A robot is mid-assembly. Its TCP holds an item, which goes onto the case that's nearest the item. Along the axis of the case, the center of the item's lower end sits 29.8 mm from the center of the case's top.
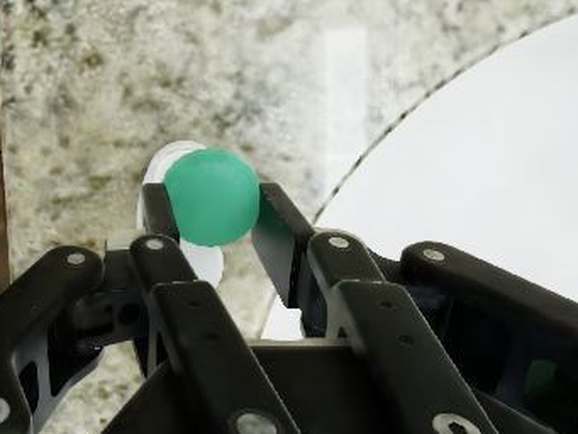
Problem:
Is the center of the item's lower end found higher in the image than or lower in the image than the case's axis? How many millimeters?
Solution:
1.6 mm higher
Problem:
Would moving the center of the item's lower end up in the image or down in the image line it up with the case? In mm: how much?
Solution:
1.6 mm down
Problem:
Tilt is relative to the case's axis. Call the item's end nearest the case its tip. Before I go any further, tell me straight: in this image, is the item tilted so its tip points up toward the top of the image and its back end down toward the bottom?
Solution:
Yes
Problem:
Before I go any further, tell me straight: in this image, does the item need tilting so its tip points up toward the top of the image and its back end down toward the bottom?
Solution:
No
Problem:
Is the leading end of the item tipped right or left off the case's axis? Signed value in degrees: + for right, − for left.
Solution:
-3
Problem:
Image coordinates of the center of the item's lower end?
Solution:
(208, 194)
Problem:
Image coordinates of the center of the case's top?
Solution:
(185, 182)
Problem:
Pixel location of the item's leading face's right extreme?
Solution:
(259, 194)
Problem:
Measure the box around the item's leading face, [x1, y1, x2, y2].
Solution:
[158, 146, 259, 238]
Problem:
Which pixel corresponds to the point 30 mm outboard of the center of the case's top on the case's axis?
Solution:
(188, 198)
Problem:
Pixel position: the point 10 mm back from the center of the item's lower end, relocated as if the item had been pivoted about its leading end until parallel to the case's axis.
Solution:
(211, 200)
